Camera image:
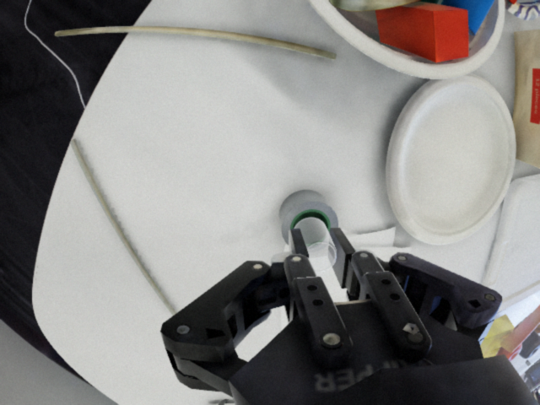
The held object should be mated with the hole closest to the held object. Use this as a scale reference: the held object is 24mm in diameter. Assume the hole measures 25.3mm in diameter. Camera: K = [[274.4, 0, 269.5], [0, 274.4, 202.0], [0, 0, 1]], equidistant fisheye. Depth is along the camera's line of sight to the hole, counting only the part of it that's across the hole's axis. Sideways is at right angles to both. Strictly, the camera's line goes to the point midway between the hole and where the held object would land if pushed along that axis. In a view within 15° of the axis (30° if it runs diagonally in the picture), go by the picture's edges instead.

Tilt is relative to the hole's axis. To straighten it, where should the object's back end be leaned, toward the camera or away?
It should be leaned away from the camera.
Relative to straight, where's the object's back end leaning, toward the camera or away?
It's leaning toward the camera.
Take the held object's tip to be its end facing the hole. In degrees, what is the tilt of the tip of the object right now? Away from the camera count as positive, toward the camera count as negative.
+4.7°
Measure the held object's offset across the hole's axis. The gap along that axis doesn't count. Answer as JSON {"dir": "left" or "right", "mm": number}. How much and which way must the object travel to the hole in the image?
{"dir": "right", "mm": 1.8}
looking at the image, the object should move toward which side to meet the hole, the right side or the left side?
the right side
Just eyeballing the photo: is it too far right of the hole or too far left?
It's too far left.
